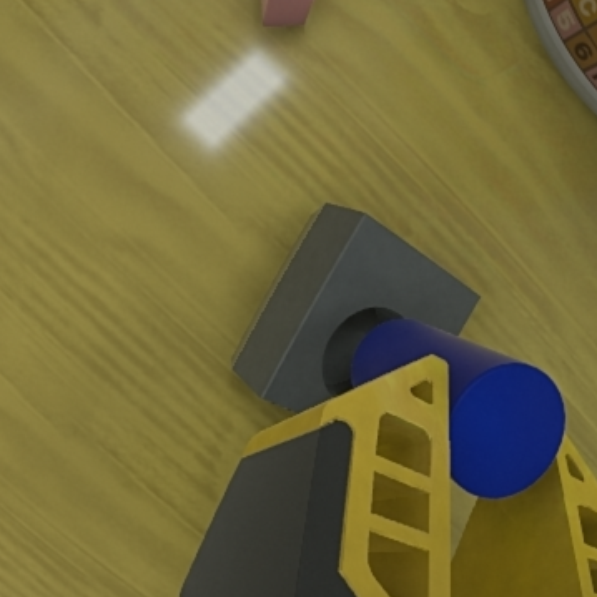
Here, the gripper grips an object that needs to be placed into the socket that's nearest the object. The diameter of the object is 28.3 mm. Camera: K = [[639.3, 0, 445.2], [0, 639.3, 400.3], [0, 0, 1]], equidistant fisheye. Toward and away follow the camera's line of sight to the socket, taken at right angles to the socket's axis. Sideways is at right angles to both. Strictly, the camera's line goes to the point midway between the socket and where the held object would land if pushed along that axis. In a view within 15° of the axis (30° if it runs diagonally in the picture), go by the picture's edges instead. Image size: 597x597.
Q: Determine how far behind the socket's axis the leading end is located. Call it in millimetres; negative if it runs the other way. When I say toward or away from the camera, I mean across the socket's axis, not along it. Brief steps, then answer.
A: Leading end at (399, 369), socket at (370, 359)
Gap along the axis ≈ 13.6 mm
Pushed straight in, it lands at (374, 353)
Its miss has a component of 0.2 px away from the viewer
Scale that way ≈ 2.75 px/mm
Offset = 0.2 / 2.75 = 0.1 mm
=> 0.1
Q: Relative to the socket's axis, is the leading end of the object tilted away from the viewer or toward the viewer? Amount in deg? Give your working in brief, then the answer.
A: Leading end at (399, 369)
50 mm back along its center line: (489, 422)
If it were straight, that would be at (522, 444)
The difference has a component of 34.8 px toward the viewer
At about 2.99 px/mm, that's 34.8 / 2.99 = 11.6 mm
Its back end leans asin(11.6 / 50) = 13° that way, so its leading end points away from the viewer
=> 13 degrees away
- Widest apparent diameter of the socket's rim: 108 px
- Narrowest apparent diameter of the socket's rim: 86 px
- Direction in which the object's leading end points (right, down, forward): [-0.44, -0.26, 0.86]
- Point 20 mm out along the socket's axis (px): (407, 383)
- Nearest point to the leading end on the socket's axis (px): (395, 374)
